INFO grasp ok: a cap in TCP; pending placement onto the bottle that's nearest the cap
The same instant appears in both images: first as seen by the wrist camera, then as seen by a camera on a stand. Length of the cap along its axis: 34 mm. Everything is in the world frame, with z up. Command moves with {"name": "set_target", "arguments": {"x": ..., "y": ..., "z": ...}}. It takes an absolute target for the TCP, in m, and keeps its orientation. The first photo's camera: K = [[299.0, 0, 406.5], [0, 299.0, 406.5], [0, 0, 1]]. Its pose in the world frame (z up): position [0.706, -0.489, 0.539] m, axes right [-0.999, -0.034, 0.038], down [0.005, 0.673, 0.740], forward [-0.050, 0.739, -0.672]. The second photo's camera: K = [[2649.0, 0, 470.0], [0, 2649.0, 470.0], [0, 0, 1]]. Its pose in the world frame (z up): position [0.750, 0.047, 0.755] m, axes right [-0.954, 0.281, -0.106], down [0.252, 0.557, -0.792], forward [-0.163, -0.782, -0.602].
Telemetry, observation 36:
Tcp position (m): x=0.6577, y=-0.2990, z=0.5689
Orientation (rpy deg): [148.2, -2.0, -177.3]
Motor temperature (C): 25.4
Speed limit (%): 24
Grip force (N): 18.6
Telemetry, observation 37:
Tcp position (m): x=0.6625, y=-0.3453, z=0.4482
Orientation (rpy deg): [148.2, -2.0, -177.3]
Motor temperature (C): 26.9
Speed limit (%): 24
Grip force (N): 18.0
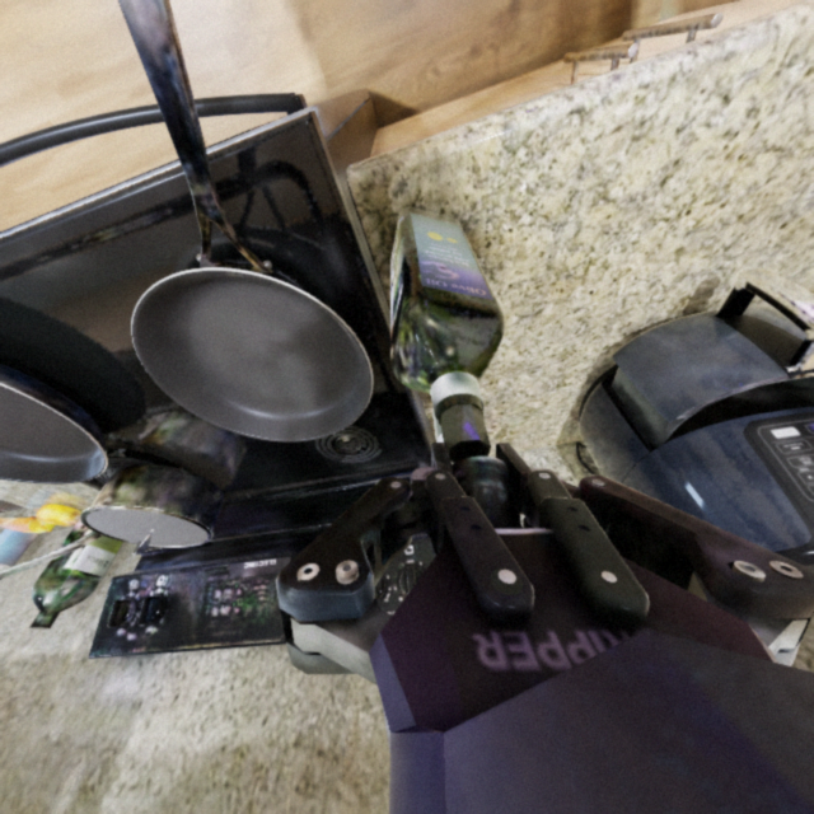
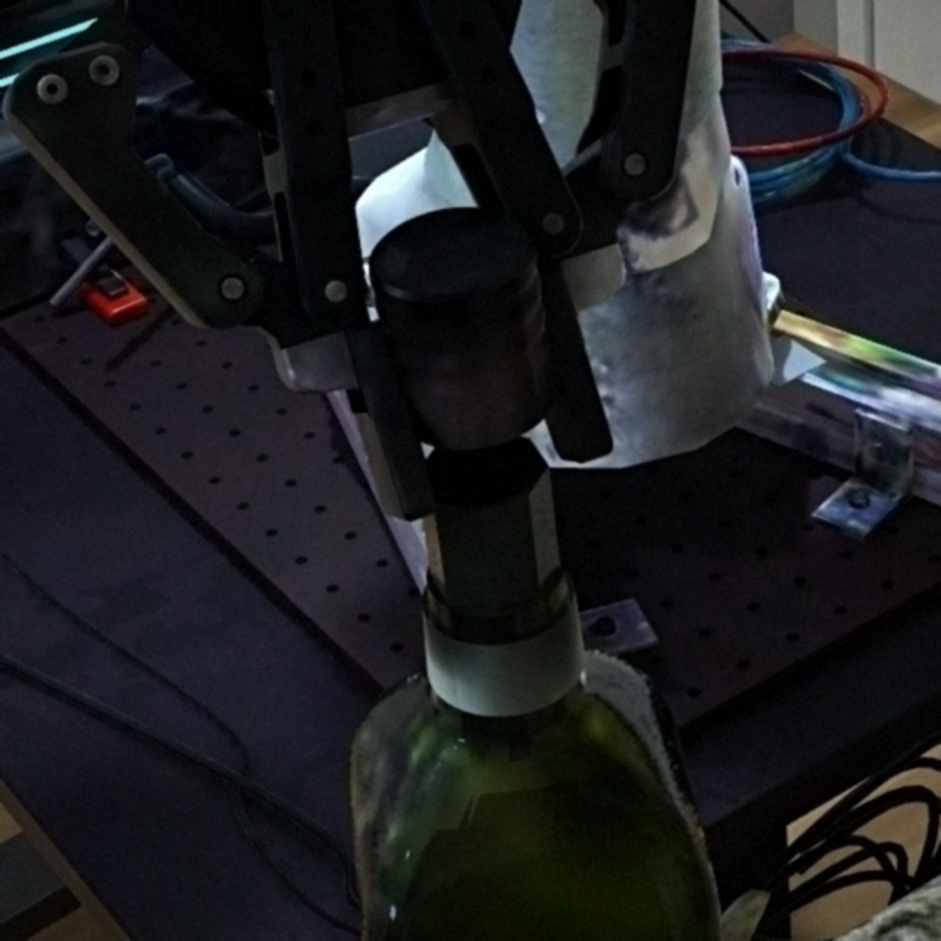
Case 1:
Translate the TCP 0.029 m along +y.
{"name": "set_target", "arguments": {"x": 0.6625, "y": -0.3163, "z": 0.4482}}

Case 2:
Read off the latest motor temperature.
26.9 C
